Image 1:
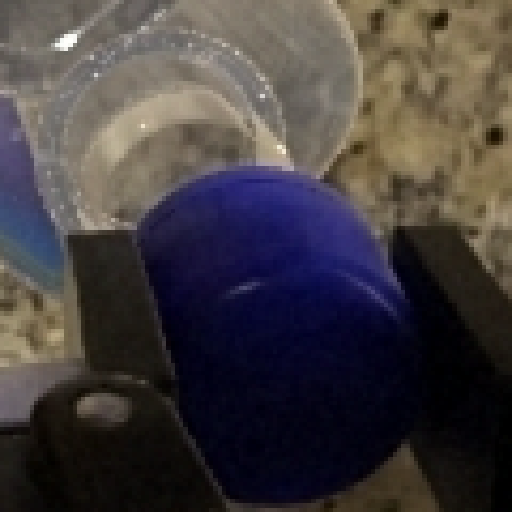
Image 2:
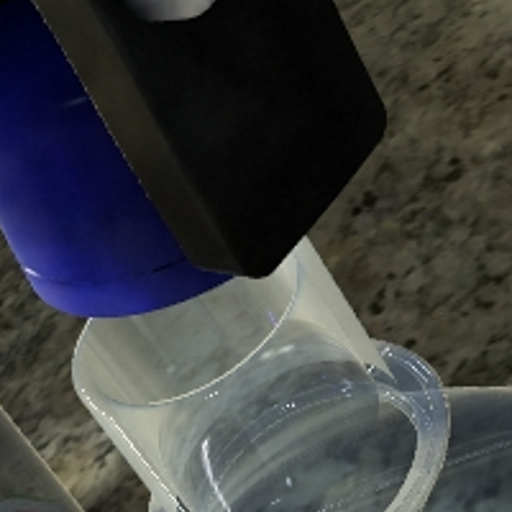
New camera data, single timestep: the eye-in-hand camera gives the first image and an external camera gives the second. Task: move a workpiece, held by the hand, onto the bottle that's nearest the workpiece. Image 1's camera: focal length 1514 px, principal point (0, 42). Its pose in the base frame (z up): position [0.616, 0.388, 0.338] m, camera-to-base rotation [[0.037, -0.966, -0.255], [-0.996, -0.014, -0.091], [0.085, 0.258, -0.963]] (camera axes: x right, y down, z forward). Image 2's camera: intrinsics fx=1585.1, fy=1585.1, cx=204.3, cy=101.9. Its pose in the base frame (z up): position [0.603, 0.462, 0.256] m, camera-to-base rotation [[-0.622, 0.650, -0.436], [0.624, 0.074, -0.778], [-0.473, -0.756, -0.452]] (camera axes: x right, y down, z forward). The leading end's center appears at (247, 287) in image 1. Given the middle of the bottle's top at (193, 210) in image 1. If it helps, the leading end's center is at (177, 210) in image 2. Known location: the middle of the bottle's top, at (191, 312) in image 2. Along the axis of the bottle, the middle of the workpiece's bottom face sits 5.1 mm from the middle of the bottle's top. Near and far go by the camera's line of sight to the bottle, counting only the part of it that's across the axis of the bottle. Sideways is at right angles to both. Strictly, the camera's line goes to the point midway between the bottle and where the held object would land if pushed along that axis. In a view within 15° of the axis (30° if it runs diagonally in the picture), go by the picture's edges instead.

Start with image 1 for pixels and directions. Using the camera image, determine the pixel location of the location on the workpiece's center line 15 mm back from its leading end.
(273, 358)

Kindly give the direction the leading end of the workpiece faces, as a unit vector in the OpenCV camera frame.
[-0.03, -0.34, 0.94]

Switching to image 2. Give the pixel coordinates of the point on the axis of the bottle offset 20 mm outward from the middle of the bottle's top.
(79, 149)

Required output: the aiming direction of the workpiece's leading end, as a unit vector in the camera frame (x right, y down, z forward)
[0.38, 0.81, 0.45]

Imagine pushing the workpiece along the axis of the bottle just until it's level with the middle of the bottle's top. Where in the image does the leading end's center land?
(202, 248)

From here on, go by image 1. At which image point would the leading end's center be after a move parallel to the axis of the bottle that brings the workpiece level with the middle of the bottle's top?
(236, 269)

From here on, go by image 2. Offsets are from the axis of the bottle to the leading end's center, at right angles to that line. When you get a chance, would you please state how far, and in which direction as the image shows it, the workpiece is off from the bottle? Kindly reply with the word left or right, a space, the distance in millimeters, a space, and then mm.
right 4 mm

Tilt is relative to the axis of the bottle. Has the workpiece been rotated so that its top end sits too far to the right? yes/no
yes

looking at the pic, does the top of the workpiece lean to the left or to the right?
right

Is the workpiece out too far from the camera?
Yes

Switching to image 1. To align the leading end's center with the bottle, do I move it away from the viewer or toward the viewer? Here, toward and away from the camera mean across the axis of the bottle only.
toward

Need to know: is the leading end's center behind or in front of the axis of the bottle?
behind
